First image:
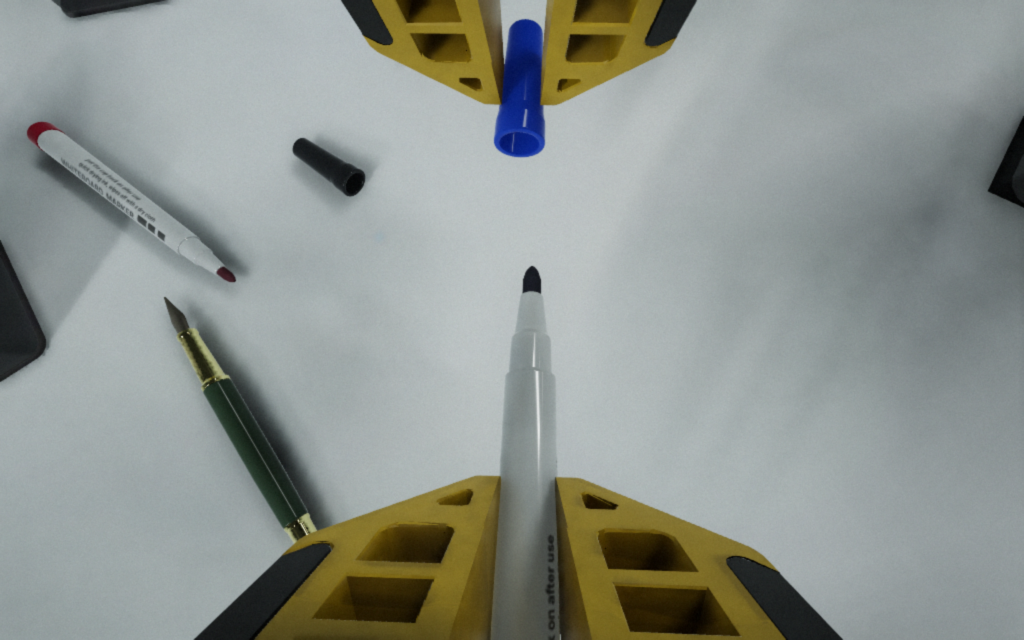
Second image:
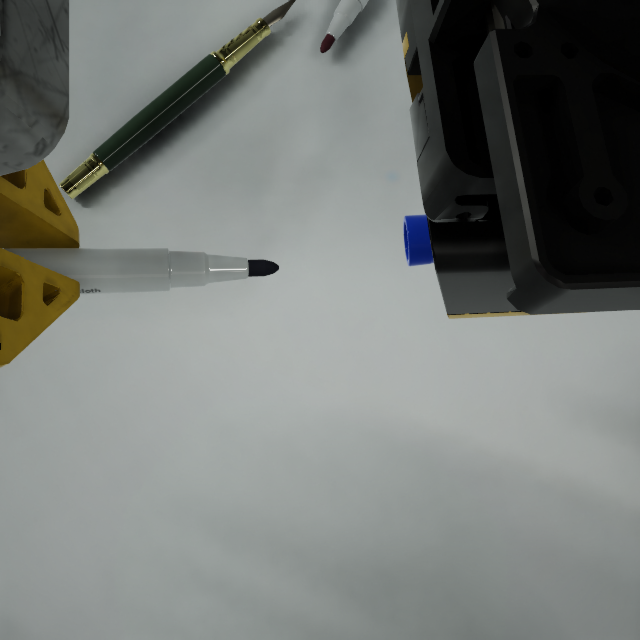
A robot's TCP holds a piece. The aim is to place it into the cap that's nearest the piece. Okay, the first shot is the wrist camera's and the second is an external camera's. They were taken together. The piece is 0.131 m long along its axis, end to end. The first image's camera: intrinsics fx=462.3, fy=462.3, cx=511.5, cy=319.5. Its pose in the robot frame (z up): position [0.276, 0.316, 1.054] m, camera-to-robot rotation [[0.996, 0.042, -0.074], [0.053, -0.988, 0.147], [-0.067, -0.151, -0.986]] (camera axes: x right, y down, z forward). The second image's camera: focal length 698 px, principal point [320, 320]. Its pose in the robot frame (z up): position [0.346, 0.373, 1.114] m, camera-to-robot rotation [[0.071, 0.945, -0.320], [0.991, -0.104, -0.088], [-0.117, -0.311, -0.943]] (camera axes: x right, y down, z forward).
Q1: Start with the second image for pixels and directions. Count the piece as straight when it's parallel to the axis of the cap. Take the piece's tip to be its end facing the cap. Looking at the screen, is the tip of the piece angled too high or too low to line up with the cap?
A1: Too low

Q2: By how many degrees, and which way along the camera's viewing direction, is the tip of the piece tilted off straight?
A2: 15° away from the camera

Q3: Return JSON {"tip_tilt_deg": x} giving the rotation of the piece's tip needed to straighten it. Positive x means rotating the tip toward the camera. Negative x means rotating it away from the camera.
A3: {"tip_tilt_deg": 15}

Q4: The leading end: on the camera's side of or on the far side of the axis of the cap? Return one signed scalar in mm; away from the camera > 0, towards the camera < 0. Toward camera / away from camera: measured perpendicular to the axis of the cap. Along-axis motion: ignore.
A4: -4.2
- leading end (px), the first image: [532, 266]
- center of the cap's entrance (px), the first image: [519, 144]
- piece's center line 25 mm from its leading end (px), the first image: [530, 360]
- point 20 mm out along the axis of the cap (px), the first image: [515, 213]
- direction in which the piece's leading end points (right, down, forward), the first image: [0.04, -0.89, 0.45]
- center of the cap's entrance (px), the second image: [406, 241]
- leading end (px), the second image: [278, 267]
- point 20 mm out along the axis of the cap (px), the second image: [333, 248]
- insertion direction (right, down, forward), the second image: [0.99, -0.09, -0.05]
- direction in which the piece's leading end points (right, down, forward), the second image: [0.97, -0.04, 0.22]
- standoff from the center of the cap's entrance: 35.1 mm
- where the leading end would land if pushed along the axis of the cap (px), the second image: [408, 255]
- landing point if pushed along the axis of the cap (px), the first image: [538, 139]
